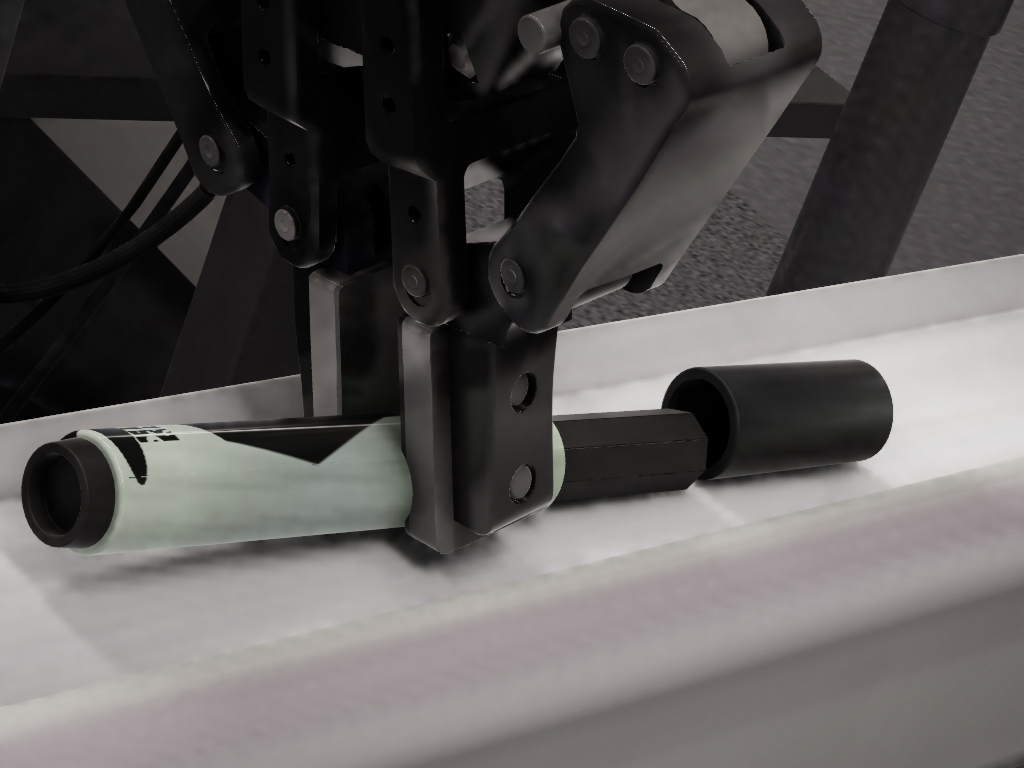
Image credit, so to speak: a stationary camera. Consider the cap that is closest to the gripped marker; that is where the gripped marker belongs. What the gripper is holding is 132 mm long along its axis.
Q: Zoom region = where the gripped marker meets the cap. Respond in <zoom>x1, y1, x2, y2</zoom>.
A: <zoom>490, 280, 750, 540</zoom>
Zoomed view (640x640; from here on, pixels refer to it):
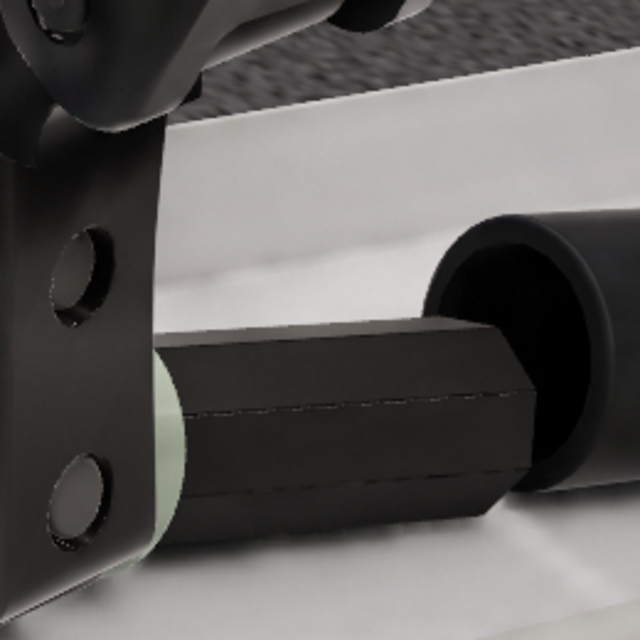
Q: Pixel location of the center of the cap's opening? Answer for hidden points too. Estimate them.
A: [511, 354]
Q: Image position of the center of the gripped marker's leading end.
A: [460, 416]
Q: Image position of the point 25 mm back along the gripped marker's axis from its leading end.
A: [211, 434]
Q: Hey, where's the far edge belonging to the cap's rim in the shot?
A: [433, 361]
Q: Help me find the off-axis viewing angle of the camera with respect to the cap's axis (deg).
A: 46°
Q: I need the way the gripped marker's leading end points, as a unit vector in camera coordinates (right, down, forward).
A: [0.68, -0.03, 0.73]
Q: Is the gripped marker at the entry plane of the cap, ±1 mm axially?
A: no
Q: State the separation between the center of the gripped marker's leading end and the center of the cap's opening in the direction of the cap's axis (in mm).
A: 4.2 mm
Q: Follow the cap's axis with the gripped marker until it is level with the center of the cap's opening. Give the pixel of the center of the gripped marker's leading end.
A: [505, 411]
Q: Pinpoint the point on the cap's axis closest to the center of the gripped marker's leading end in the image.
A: [466, 358]
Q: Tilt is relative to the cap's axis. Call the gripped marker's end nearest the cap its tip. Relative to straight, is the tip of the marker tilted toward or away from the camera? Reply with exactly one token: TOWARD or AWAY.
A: AWAY
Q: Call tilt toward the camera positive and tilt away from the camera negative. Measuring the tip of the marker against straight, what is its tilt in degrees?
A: -6°
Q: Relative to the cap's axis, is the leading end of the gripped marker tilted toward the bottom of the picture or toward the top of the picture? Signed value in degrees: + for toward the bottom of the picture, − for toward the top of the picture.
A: 1
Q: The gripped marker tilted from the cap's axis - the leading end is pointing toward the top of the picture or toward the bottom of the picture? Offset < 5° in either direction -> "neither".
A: neither
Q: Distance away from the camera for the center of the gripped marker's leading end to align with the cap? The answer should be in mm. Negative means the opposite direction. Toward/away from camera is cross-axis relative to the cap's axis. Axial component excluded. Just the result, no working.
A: -1.1
